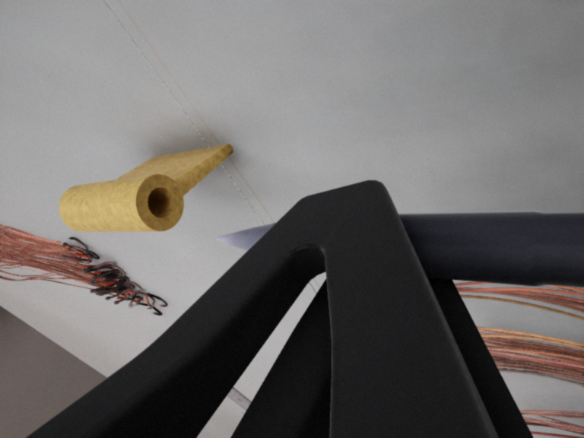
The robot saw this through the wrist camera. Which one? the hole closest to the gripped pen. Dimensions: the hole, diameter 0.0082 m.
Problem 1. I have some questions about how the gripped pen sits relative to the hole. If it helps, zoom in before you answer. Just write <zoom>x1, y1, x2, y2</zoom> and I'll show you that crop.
<zoom>70, 140, 320, 390</zoom>
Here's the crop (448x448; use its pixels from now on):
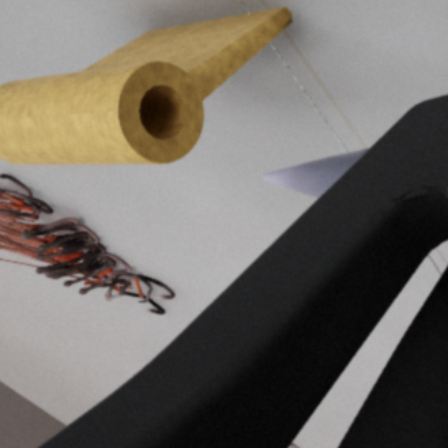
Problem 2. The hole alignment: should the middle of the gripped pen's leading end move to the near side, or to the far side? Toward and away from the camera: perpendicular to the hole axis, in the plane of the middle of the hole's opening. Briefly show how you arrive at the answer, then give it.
Leading end at (265, 177), hole at (163, 112)
Gap along the axis ≈ 31.1 mm
Pushed straight in, it lands at (112, 175)
Its miss has a component of 52.7 px to the near side
Scale that way ≈ 5.93 px/mm
Offset = 52.7 / 5.93 = 8.9 mm
Answer: far side
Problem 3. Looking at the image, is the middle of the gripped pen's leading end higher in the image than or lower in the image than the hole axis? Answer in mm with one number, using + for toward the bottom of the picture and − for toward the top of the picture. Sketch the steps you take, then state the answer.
Leading end at (265, 177), hole at (163, 112)
Gap along the axis ≈ 31.1 mm
Pushed straight in, it lands at (112, 175)
Its miss has a component of 61.6 px toward the bottom of the picture
Scale that way ≈ 6.83 px/mm
Offset = 61.6 / 6.83 = 9.0 mm
Answer: 9.0
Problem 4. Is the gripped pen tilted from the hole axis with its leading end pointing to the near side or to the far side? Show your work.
If it were straight, the gripped pen would be seen about 43° from end-on
It's seen about 38° from end-on
Its rear end leans 43 - 38 = 5° to the near side, so its leading end points to the far side
Answer: far side
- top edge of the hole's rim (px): (162, 84)
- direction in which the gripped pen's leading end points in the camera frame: [-0.74, 0.01, 0.67]
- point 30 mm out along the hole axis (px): (307, 101)
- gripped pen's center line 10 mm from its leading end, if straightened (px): (328, 177)
